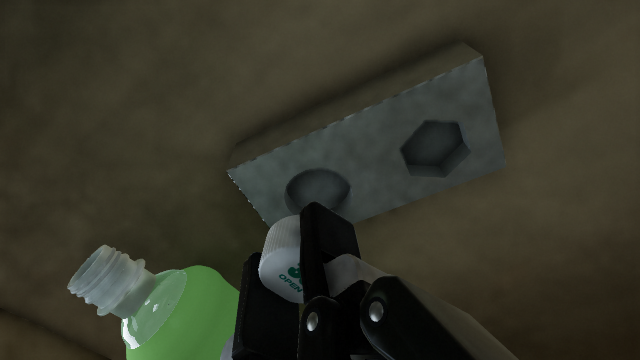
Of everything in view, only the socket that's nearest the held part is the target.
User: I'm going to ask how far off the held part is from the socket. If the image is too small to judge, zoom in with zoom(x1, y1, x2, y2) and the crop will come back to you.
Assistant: zoom(220, 130, 420, 330)
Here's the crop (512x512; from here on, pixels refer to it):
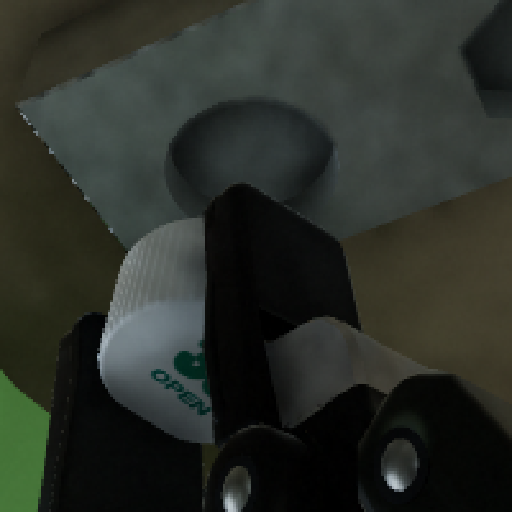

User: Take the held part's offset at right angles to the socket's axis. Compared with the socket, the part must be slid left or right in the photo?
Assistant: Right

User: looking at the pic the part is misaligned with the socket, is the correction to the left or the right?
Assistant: to the right

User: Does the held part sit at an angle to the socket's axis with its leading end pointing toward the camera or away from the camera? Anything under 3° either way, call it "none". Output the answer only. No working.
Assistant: none

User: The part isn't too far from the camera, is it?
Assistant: No, it isn't.

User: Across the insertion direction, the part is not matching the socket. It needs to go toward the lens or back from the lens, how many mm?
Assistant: Back from the lens, 1.7 mm.
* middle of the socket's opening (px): (252, 171)
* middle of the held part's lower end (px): (219, 293)
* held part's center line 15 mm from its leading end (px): (207, 373)
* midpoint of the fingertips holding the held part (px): (199, 288)
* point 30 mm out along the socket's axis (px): (254, 290)
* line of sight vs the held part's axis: 45°
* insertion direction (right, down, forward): [-0.02, -0.56, 0.83]
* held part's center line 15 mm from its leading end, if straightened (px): (217, 373)
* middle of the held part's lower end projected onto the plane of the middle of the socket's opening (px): (221, 164)
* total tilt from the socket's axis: 5°
